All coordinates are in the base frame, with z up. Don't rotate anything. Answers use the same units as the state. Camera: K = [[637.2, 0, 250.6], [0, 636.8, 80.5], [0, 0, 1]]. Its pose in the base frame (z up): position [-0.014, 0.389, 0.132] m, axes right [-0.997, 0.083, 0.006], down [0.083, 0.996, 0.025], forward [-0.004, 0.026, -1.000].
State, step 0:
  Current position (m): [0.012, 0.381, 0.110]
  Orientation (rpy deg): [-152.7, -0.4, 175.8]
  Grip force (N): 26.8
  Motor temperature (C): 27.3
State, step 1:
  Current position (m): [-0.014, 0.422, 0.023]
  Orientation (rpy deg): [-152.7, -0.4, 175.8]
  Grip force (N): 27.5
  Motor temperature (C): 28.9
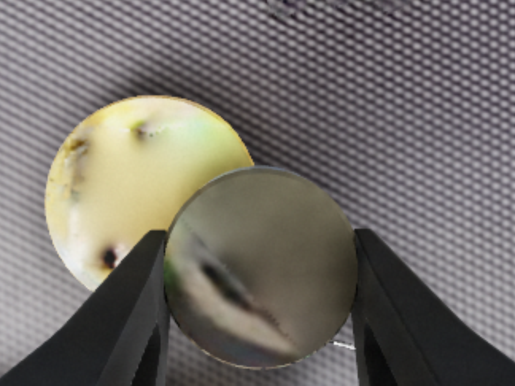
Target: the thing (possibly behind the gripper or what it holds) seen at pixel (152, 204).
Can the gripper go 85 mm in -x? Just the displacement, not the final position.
[-0.085, 0.000, 0.000]
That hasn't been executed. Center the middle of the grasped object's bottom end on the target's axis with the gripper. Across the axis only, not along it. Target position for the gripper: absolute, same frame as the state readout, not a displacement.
[0.004, 0.412, 0.023]
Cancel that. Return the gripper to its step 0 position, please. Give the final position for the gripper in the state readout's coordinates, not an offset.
[0.012, 0.381, 0.110]
